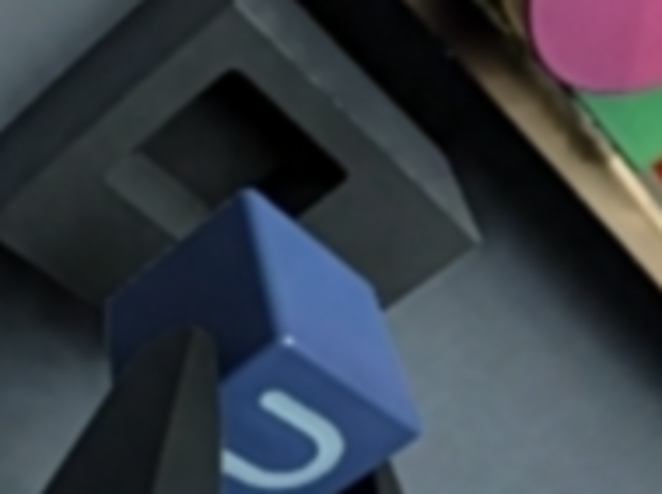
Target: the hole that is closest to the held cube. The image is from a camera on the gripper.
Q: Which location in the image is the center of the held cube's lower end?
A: (239, 294)
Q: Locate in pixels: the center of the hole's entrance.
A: (227, 176)
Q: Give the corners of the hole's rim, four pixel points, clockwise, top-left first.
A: (99, 177), (233, 63), (353, 175), (223, 274)
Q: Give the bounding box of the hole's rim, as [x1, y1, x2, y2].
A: [99, 63, 353, 274]
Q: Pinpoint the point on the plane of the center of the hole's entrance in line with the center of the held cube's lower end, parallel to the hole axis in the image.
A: (226, 187)
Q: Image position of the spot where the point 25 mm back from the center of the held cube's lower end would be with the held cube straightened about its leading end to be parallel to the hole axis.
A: (258, 423)
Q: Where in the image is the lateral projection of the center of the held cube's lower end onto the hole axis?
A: (241, 283)
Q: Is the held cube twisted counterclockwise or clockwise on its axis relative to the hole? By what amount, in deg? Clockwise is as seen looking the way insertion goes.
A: 0 deg
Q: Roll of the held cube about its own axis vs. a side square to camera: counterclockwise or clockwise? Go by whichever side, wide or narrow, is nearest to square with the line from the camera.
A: counterclockwise
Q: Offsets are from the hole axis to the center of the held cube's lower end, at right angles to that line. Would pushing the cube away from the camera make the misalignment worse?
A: Yes
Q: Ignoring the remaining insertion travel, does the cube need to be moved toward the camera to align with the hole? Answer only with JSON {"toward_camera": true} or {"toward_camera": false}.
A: {"toward_camera": true}
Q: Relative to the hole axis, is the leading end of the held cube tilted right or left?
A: left
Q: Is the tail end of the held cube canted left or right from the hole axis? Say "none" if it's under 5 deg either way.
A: none
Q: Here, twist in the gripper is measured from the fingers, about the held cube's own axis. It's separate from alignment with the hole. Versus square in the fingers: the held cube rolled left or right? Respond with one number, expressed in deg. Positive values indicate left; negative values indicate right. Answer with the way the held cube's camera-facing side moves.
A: -2
